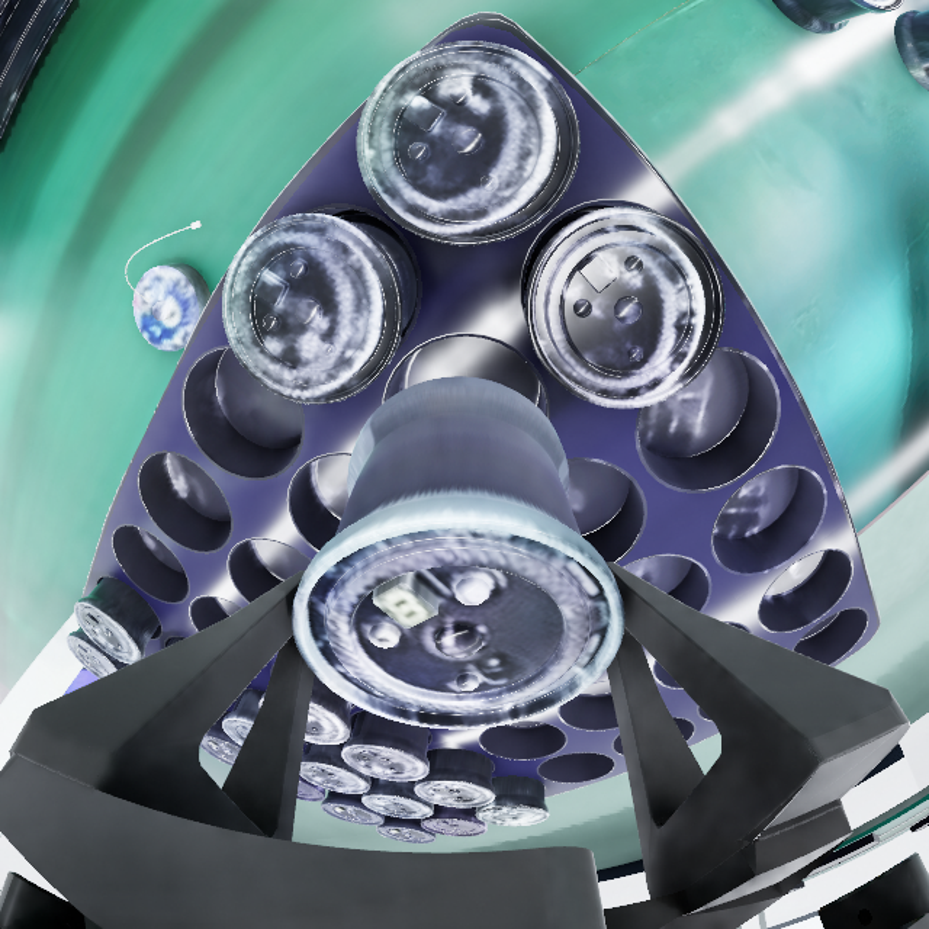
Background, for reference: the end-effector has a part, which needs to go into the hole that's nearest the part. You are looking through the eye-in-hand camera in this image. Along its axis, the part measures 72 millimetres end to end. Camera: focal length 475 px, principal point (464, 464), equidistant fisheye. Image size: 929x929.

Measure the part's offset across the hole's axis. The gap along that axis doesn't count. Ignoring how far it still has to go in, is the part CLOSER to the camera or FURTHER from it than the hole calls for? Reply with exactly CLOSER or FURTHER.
CLOSER
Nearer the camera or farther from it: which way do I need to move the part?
Farther from it.
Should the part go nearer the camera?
No
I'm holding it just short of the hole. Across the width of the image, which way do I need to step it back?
To the left.
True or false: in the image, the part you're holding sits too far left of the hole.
False
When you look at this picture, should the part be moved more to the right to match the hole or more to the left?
left
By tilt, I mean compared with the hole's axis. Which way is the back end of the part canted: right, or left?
It's canted right.
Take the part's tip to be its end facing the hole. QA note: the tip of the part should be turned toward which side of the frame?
Right
